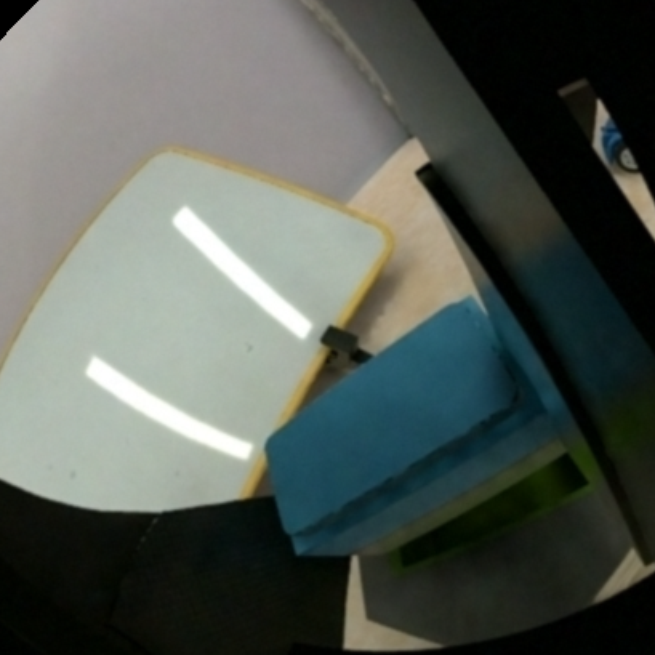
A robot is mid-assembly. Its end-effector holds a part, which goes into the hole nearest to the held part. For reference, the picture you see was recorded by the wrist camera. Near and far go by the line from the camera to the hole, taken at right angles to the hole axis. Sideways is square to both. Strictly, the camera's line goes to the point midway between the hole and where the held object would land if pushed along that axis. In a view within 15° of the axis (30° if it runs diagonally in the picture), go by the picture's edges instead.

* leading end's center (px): [447, 461]
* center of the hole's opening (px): [476, 486]
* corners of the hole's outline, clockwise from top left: [388, 485], [547, 400], [590, 483], [402, 568]
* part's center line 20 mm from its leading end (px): [417, 447]
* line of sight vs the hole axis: 33 degrees
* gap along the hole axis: 13.4 mm
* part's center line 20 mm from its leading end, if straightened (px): [411, 431]
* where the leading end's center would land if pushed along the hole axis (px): [467, 478]
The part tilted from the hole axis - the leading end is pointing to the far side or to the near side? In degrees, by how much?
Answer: 14 degrees to the far side
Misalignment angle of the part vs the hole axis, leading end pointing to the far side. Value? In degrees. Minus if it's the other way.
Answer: 14
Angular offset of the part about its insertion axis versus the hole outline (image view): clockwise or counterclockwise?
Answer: counterclockwise
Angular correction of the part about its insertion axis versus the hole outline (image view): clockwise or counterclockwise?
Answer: clockwise
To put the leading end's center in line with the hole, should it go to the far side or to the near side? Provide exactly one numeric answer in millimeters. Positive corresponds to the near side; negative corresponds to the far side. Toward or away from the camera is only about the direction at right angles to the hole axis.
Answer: 4.8
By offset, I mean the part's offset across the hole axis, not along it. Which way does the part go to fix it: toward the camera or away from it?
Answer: Toward the camera, 4.8 mm.
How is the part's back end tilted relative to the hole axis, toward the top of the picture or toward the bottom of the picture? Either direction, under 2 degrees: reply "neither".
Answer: down
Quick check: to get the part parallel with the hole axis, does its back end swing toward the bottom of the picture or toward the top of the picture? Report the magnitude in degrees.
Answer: 6 degrees up
